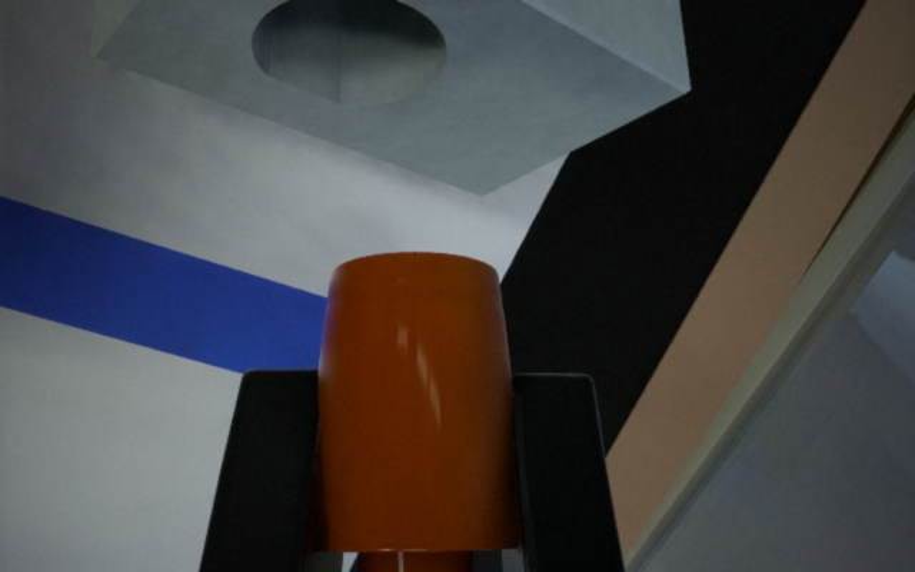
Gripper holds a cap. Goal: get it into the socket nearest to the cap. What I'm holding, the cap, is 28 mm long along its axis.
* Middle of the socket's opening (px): (350, 54)
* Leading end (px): (414, 276)
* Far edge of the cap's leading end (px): (411, 297)
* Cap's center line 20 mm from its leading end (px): (415, 509)
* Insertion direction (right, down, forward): [-0.02, -0.94, 0.33]

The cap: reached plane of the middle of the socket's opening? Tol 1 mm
No
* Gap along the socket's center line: 23 mm
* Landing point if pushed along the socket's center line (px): (413, 57)

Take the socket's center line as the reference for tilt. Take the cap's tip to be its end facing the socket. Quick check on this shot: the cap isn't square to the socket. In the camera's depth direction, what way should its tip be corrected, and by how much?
Away from the camera, 4°

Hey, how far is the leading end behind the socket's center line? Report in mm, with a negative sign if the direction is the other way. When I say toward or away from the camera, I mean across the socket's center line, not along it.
0
